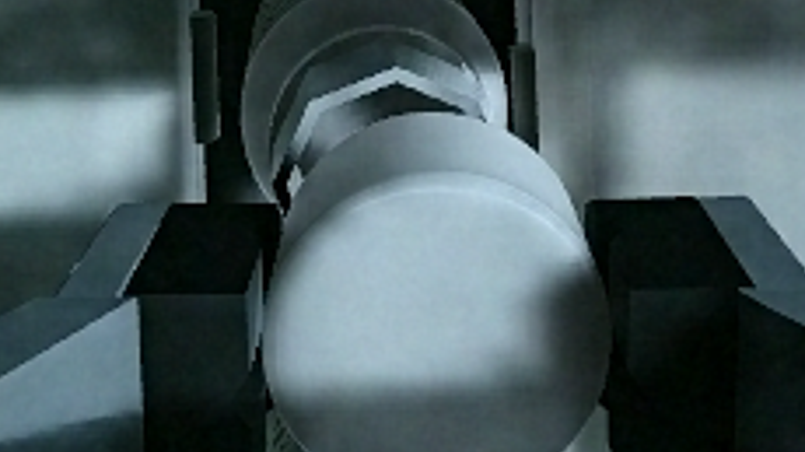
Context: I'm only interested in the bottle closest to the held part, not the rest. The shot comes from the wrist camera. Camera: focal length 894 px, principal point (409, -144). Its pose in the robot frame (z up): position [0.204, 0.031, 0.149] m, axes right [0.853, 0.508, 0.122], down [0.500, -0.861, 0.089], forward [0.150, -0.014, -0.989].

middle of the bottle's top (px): (392, 183)
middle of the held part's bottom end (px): (430, 255)
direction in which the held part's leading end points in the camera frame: [-0.01, -0.11, 0.99]
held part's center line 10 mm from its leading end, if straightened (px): (447, 316)
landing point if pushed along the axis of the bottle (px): (424, 231)
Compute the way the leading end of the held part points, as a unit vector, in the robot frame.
[0.08, 0.07, -0.99]
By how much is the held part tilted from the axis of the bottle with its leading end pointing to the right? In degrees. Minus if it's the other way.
+6.2
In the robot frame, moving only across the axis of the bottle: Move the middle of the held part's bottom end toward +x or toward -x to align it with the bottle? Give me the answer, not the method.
-x
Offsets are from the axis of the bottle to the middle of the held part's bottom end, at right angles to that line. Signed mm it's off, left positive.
-2 mm
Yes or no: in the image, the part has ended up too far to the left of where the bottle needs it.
No
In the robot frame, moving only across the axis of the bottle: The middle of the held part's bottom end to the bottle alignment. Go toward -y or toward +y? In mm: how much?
3 mm +y
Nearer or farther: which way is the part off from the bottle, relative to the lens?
Farther
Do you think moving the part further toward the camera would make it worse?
No
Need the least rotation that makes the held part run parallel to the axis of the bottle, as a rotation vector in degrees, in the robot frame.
[-4, 5, 0]
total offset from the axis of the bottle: 6 mm
